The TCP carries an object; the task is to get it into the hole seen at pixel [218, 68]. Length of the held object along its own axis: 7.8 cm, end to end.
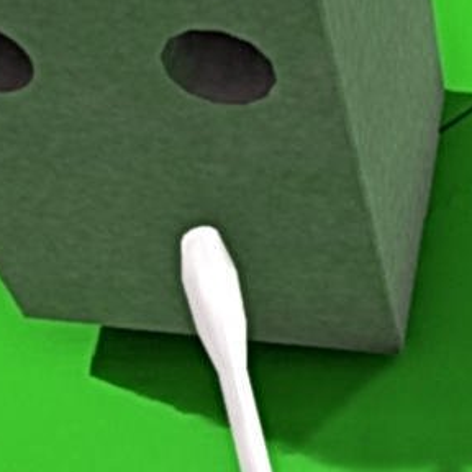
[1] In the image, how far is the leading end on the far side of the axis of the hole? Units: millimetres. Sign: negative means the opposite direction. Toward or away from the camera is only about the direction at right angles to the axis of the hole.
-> 17
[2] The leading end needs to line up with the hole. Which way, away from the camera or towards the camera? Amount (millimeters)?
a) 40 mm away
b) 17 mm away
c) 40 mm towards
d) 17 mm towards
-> d
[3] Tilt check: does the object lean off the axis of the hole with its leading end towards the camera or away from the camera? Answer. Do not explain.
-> Away
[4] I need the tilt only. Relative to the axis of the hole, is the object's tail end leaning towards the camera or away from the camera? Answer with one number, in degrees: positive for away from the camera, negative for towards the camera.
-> -9
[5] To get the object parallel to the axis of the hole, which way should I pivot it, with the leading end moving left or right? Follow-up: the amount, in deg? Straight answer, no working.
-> 23° right
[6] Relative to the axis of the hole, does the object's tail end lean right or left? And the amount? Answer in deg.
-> 23° right
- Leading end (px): (198, 228)
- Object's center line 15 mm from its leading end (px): (230, 364)
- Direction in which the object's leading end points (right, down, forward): [-0.22, -0.75, 0.62]
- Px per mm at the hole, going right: 11.5
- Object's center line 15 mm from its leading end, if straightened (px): (157, 370)
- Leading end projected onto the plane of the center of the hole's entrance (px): (213, 174)
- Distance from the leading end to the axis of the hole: 17 mm
